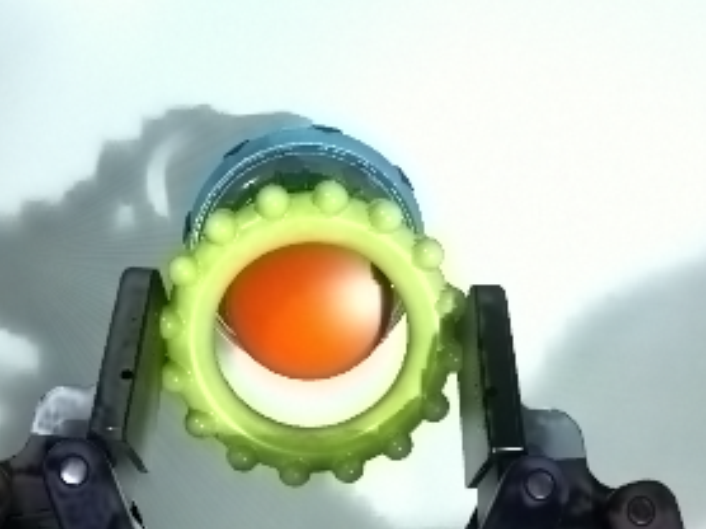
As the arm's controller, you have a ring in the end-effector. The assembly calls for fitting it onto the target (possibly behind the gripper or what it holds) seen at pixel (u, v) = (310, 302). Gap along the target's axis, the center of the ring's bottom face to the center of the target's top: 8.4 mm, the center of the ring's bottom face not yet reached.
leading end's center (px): (310, 329)
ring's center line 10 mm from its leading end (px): (311, 341)
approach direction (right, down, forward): [0.00, 0.00, 1.00]
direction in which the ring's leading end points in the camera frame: [0.00, -0.03, 1.00]
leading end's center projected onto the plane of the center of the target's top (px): (310, 322)
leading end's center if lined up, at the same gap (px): (310, 308)

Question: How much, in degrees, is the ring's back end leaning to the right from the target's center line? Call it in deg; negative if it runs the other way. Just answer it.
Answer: 0

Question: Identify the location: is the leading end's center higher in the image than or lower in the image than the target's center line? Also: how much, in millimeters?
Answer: 5 mm lower

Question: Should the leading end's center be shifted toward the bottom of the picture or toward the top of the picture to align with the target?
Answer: up
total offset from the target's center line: 5 mm
